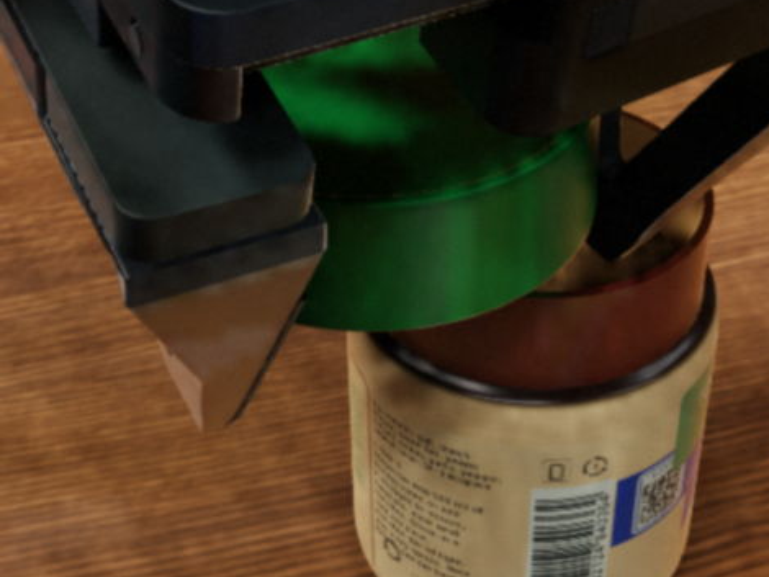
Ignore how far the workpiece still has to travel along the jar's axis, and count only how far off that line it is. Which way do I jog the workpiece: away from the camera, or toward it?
away

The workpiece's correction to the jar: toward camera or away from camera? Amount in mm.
Away from camera, 19.8 mm.

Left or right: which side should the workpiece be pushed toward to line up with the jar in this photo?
right

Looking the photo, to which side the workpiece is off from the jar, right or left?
Left
